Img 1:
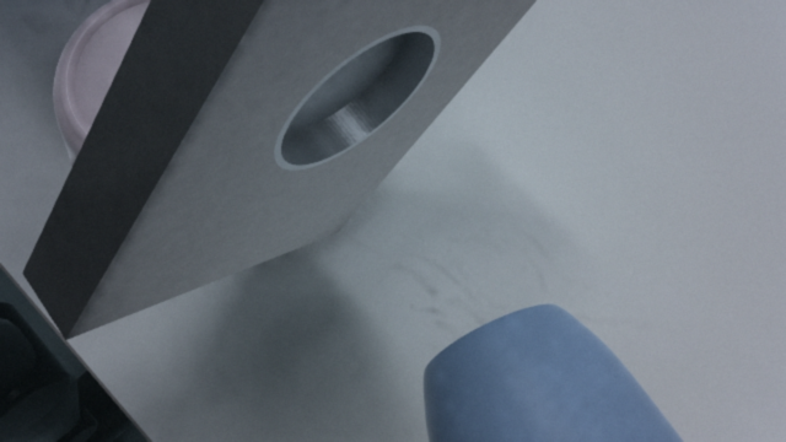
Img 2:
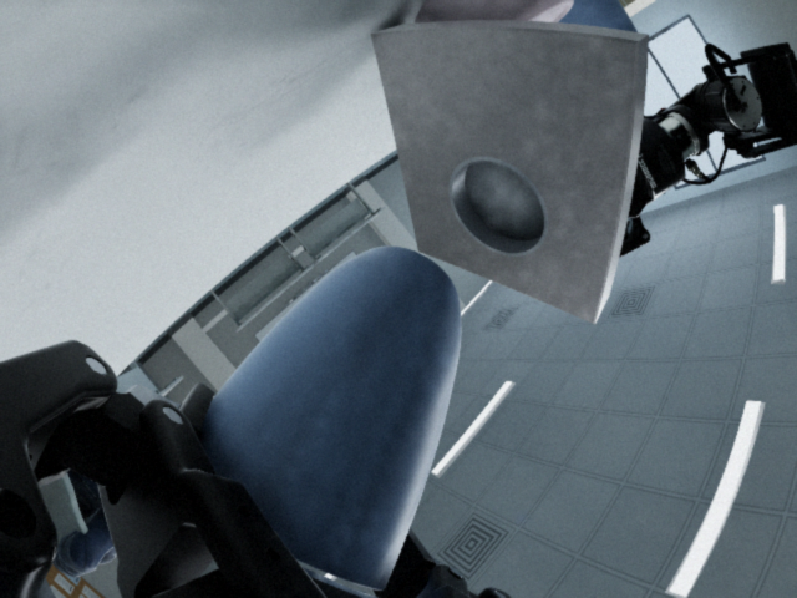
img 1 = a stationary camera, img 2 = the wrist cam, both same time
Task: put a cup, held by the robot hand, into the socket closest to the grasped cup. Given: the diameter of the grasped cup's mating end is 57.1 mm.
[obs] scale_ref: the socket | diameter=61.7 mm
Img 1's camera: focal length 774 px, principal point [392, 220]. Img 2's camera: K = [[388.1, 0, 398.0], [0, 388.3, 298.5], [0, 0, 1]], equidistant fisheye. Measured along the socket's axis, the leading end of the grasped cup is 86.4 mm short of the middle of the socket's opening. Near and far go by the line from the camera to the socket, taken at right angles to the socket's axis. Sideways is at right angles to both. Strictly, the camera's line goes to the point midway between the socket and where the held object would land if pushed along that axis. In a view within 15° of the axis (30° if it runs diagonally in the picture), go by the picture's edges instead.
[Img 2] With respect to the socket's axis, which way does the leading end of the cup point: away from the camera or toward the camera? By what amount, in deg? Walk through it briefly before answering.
If it were straight, the cup would be seen about 62° from end-on
It's seen about 51° from end-on
Its rear end leans 62 - 51 = 11° toward the camera, so its leading end points away from the camera
=> away, 11°
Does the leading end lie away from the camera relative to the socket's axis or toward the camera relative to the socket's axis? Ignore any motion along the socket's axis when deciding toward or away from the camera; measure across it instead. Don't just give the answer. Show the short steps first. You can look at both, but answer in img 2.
Img 2: leading end at [406, 288], socket at [495, 209]
Img 1: leading end at [492, 342], socket at [359, 102]
Let g be the gap along the axis, d the offset away from img 2's camera, and s the offset downward in img 2
s ≈ -3.1 mm
In img 2 it looks 50.0 mm out along the axis: 0.7 g + 0.71 d + 0.01 s = 50.0
In img 1 it looks -14.9 mm across the axis (right is positive): 1.0 d + 0.08 s = -14.9
Solving: g = 86.3 mm, d = -14.7 mm
=> toward
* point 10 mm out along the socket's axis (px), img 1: [378, 124]
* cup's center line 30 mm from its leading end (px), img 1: [539, 434]
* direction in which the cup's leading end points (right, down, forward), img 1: [-0.39, -0.81, 0.43]
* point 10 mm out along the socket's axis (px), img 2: [487, 217]
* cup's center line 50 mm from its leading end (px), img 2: [352, 385]
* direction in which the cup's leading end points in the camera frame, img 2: [0.39, -0.70, 0.60]
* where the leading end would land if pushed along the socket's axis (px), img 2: [505, 192]
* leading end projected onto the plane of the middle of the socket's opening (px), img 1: [326, 132]
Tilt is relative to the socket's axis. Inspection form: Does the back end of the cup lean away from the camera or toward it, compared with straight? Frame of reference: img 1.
The back end leans 14° toward the camera.
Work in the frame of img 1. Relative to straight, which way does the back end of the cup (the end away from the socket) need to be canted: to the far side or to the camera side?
Far side
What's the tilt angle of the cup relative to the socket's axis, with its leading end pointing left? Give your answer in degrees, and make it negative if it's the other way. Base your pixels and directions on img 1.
-11
